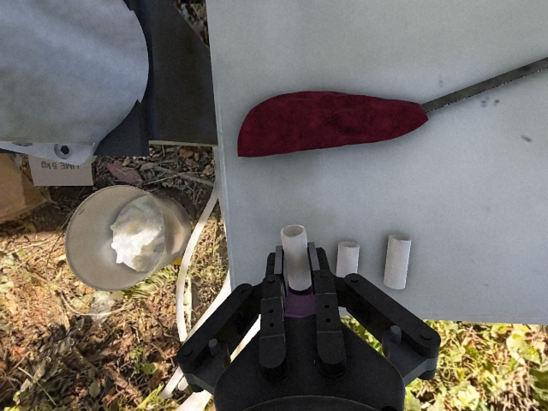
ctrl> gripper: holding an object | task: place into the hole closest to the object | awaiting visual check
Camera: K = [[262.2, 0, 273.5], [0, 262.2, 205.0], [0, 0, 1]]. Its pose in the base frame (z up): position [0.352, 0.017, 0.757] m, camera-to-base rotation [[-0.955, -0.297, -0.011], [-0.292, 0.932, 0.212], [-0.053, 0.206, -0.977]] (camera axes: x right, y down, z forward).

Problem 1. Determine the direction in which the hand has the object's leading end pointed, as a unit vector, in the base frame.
[-0.41, 0.88, -0.22]
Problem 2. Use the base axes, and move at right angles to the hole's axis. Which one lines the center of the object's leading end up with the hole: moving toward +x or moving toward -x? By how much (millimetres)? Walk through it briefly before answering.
Move to the right ≈ 0.3 mm, along [-0.96, -0.26, 0.07]
Move further from the camera ≈ 1.7 mm, along [-0.07, -0.02, -1.00]
x: 0.3 × -0.96 + 1.7 × -0.07 = -0.4 mm
So: 0.4 mm -x
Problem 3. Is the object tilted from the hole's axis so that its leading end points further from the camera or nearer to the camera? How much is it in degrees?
13 deg further
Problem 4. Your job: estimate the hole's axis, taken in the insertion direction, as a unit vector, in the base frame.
[-0.26, 0.96, 0.00]
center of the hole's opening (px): x=300, y=288
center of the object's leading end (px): x=300, y=282
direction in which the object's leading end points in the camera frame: [0.15, 0.90, 0.41]
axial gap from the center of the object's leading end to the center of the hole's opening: 6.5 mm
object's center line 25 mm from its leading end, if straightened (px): x=301, y=254
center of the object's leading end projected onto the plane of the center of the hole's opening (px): x=299, y=289
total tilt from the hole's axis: 16 deg
